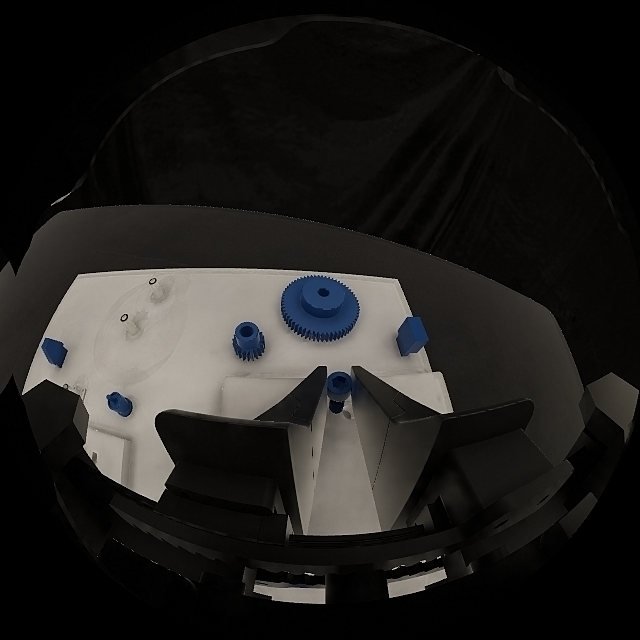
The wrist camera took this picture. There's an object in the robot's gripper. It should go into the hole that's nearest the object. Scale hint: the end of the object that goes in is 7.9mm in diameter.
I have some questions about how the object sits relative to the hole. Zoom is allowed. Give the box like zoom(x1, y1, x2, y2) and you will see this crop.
zoom(270, 350, 370, 450)
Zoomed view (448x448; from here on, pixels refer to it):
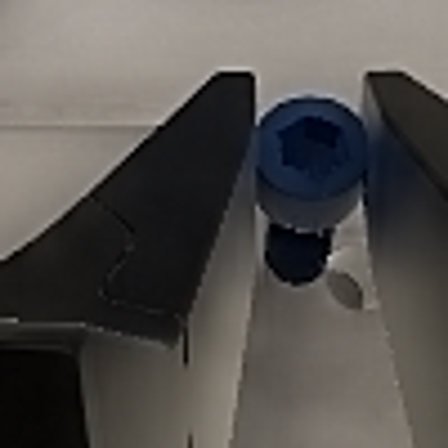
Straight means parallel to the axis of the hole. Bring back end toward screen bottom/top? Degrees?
Toward screen bottom, 8°
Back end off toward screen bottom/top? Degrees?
Toward screen top, 8°
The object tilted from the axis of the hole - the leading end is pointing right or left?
right
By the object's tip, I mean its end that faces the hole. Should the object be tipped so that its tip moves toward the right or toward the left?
Its tip should move toward the left.
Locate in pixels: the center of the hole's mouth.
[360, 276]
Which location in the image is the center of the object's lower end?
[296, 256]
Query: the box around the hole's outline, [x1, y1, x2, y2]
[327, 244, 392, 309]
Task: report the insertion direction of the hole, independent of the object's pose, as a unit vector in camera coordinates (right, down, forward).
[-0.16, 0.60, 0.78]
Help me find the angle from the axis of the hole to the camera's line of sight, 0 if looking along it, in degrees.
22
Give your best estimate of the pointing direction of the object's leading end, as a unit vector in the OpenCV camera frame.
[0.00, 0.72, 0.70]
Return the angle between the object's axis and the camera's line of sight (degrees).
24
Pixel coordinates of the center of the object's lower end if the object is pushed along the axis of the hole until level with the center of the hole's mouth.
[286, 268]
